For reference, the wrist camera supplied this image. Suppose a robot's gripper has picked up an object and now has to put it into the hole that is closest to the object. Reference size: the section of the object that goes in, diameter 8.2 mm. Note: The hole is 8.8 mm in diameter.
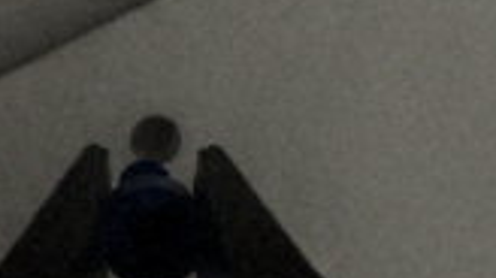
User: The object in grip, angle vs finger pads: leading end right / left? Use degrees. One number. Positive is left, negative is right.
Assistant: +2
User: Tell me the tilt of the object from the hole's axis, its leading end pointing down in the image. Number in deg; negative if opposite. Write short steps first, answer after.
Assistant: Leading end at [144, 185]
20 mm back along its center line: [149, 218]
If it were straight, that would be at [150, 217]
The difference has a component of 1.3 px down in the image
At about 7.6 px/mm, that's 1.3 / 7.6 = 0.2 mm
Its rear end leans asin(0.2 / 20) = 1° that way, so its leading end points up in the image
=> -1
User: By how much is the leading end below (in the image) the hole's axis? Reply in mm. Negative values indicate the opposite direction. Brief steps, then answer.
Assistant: Leading end at [144, 185], hole at [155, 140]
Gap along the axis ≈ 23.1 mm
Pushed straight in, it lands at [140, 158]
Its miss has a component of 17.7 px down in the image
Scale that way ≈ 5.51 px/mm
Offset = 17.7 / 5.51 = 3.2 mm
=> +3.2
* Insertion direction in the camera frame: [-0.03, -0.12, 0.99]
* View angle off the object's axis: 13°
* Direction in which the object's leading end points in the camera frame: [-0.02, -0.13, 0.99]
